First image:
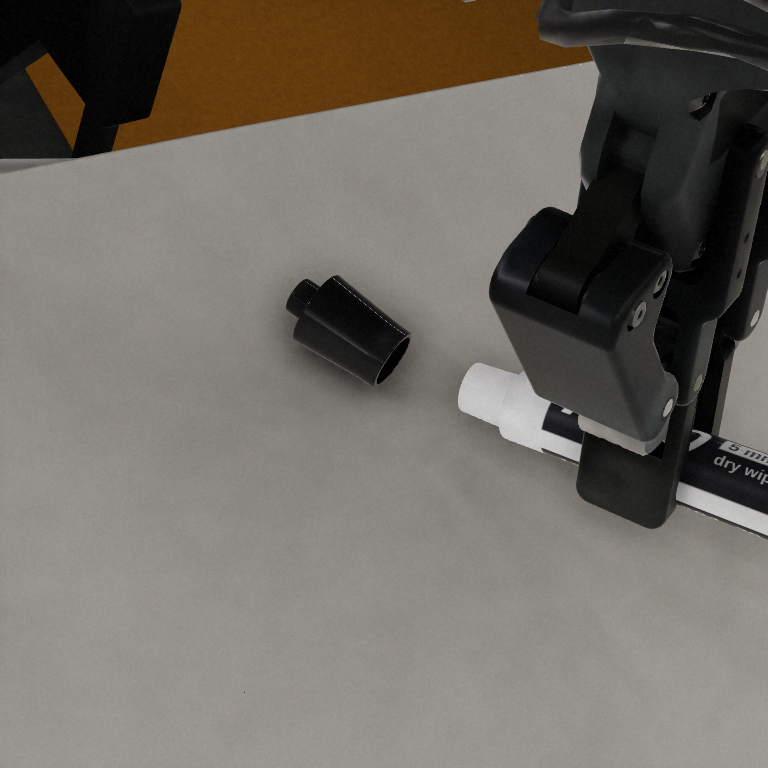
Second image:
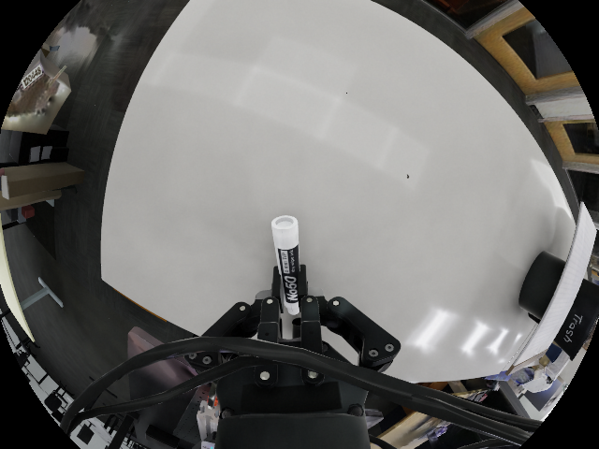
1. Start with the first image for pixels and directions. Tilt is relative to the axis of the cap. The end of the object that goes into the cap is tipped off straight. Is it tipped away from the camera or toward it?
away

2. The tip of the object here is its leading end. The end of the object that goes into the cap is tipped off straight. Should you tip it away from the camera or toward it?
toward

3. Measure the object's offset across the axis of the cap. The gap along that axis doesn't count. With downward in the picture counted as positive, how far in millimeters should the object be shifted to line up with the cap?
+5.3 mm

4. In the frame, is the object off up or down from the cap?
up

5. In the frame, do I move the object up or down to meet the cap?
down

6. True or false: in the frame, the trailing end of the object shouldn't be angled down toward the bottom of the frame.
False

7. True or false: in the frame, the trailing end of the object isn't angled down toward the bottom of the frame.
True
